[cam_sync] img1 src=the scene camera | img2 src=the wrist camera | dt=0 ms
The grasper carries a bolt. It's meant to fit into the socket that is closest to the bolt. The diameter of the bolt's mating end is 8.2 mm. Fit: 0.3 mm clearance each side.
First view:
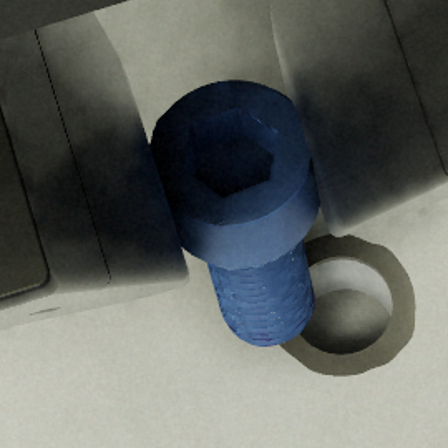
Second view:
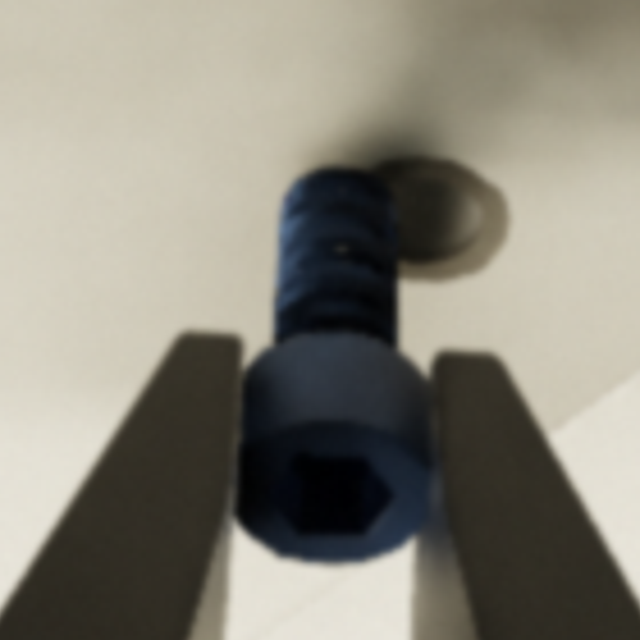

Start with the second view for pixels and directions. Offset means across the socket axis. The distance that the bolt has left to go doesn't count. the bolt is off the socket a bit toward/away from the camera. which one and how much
toward, 2.3 mm

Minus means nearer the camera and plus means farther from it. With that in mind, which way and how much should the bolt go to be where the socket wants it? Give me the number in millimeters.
+2.3 mm

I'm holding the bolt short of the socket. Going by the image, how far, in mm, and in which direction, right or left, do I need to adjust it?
5.8 mm, right

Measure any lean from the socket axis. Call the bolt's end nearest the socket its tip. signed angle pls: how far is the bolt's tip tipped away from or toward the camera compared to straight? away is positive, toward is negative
+8°

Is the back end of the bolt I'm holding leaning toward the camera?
Yes.
